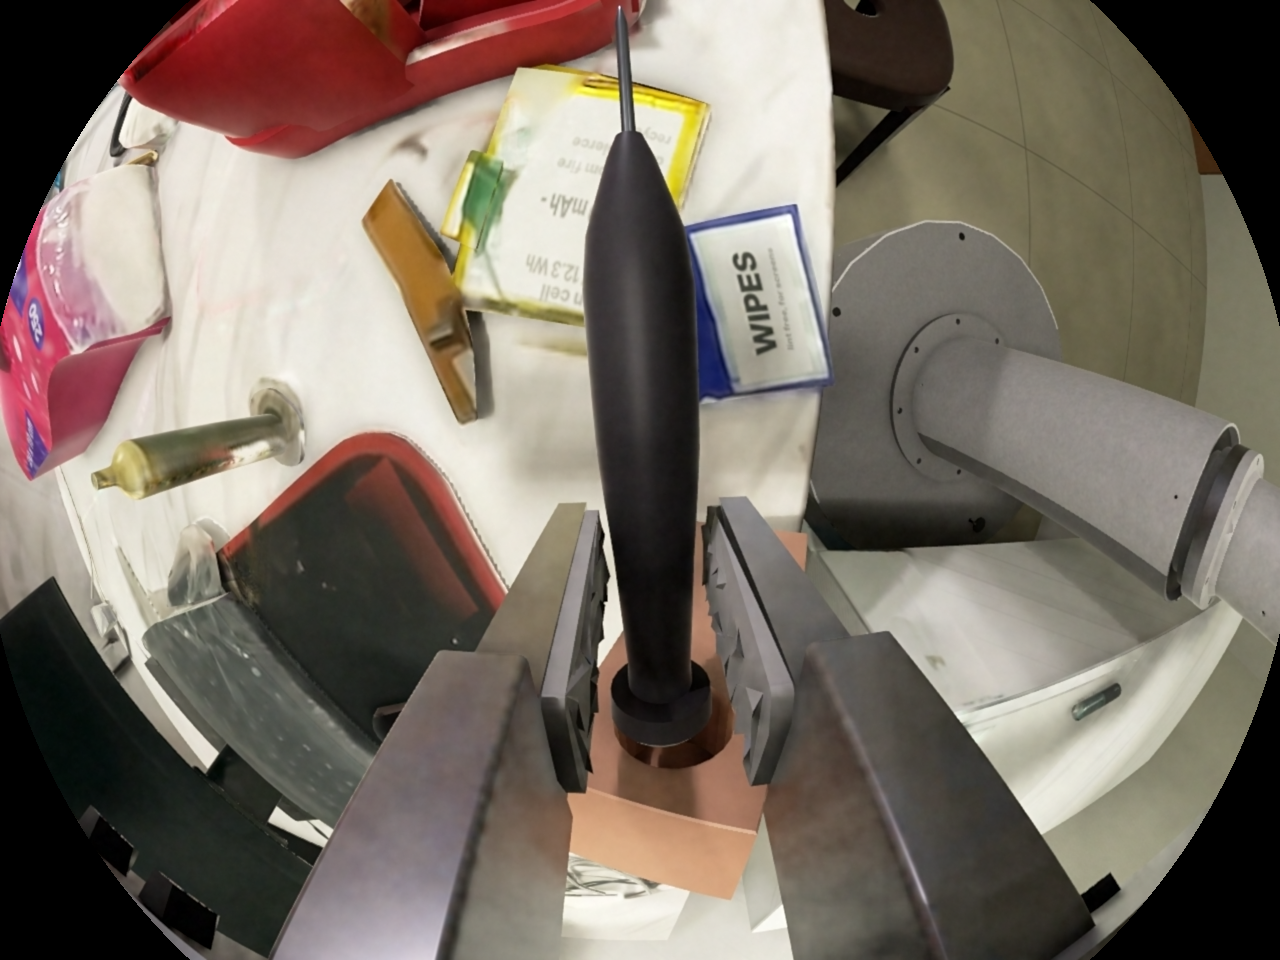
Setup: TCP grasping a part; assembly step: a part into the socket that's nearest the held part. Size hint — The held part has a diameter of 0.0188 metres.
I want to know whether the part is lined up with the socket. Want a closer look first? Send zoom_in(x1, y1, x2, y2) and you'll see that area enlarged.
zoom_in(400, 210, 1020, 830)
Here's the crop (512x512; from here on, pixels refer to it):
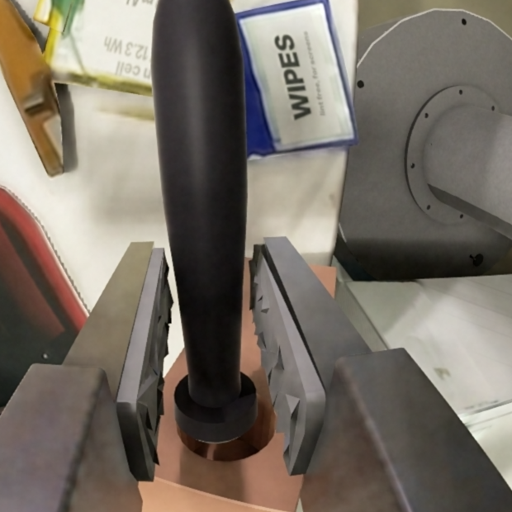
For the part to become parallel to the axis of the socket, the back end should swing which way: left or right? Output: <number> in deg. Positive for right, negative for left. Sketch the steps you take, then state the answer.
Leading end at (216, 416)
50 mm back along its center line: (205, 207)
If it were straight, that would be at (209, 210)
The difference has a component of 4.4 px left
At about 6.15 px/mm, that's 4.4 / 6.15 = 0.7 mm
Its back end leans asin(0.7 / 50) = 1° that way, so its leading end points right
Final answer: 1
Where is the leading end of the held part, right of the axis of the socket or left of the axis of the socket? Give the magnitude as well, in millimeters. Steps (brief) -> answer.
Leading end at (216, 416), socket at (226, 420)
Gap along the axis ≈ 2.6 mm
Pushed straight in, it lands at (216, 423)
Its miss has a component of 9.9 px left
Scale that way ≈ 4.26 px/mm
Offset = 9.9 / 4.26 = 2.3 mm
Final answer: Left, 2.3 mm
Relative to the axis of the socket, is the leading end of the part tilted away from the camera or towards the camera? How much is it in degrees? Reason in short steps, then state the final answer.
If it were straight, the part would be seen about 39° from end-on
It's seen about 41° from end-on
Its back end leans 41 - 39 = 2° away from the camera, so its leading end points towards the camera
Final answer: Towards, 2°
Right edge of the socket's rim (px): (276, 418)
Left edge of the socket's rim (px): (176, 421)
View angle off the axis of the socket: 39°
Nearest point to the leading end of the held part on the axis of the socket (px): (226, 414)
